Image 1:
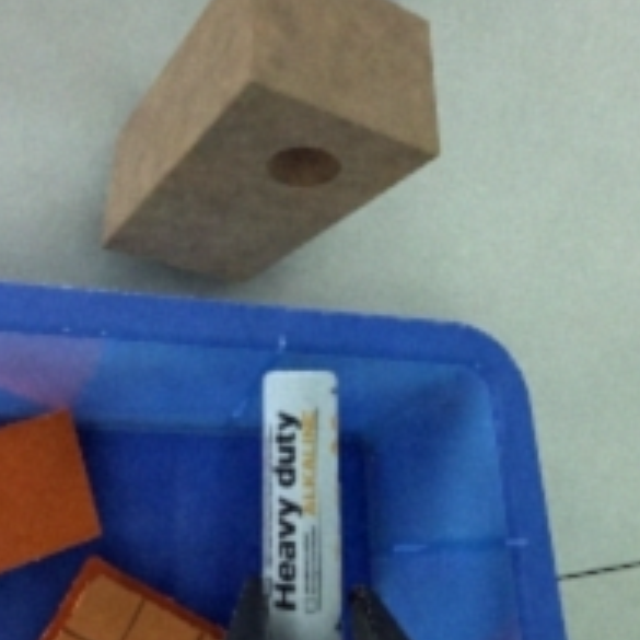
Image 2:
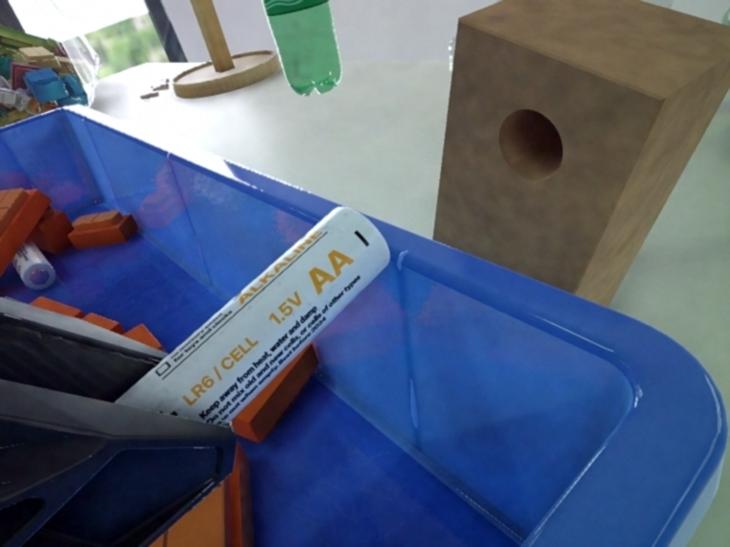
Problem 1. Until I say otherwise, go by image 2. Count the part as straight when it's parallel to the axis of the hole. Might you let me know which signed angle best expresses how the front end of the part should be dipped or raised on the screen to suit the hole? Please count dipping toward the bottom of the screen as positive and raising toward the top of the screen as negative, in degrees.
+10.9°
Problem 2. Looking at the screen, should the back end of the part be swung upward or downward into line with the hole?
upward
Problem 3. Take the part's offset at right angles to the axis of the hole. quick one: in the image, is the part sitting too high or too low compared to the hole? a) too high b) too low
a
